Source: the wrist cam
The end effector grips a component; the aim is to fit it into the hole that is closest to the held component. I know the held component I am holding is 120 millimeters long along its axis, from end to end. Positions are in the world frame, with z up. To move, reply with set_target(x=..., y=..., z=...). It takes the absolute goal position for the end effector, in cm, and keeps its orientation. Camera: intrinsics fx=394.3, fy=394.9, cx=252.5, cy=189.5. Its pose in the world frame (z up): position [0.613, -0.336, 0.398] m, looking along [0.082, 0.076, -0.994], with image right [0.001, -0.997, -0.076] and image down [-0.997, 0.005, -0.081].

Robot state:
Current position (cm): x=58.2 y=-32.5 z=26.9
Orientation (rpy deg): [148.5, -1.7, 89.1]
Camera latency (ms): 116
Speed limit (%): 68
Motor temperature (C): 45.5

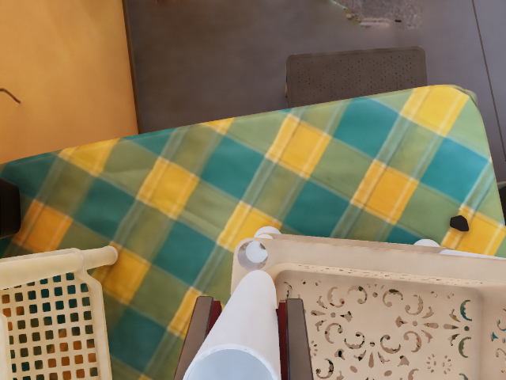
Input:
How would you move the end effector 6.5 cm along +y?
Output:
set_target(x=58.2, y=-26.0, z=26.9)
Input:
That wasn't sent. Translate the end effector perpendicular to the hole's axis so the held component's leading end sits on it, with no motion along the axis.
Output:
set_target(x=59.4, y=-32.1, z=26.9)
